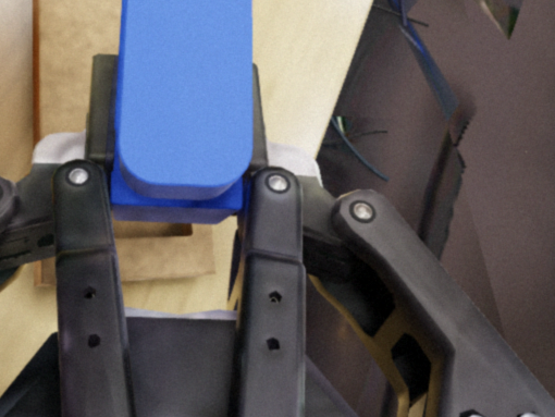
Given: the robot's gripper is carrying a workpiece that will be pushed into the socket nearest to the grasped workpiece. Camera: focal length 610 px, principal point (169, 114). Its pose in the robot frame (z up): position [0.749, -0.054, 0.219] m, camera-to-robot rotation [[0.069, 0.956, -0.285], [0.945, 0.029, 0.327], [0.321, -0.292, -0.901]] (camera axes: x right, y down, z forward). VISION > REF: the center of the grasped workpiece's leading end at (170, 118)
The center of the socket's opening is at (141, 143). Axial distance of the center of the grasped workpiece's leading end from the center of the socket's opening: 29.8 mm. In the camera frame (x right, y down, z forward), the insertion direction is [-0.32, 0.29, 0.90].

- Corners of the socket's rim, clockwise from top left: (92, 54), (179, 60), (192, 235), (98, 239)
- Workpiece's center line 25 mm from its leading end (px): (176, 94)
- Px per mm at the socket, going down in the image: 2.8
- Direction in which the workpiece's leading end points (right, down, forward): [-0.07, 0.27, 0.96]
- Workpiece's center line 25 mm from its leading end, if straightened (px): (199, 92)
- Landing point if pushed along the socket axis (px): (142, 142)

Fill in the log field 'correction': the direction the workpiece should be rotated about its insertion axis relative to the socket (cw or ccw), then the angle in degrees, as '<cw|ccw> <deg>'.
ccw 6

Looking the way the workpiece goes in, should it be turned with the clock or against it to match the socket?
Against it

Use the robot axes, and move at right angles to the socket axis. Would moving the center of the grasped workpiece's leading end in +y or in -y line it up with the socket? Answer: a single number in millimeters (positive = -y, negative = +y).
1

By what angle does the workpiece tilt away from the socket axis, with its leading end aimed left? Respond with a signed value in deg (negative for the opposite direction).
-15

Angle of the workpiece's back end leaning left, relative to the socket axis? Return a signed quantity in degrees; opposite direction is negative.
15

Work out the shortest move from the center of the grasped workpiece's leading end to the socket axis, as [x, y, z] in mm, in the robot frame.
[0.3, -0.5, 0.0]

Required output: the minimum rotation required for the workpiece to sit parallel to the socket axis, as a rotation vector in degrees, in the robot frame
[-15, -1, 0]

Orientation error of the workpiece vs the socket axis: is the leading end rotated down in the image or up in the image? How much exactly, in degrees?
2 degrees up

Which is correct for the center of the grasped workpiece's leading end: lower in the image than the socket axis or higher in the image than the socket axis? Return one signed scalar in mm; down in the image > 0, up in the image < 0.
0
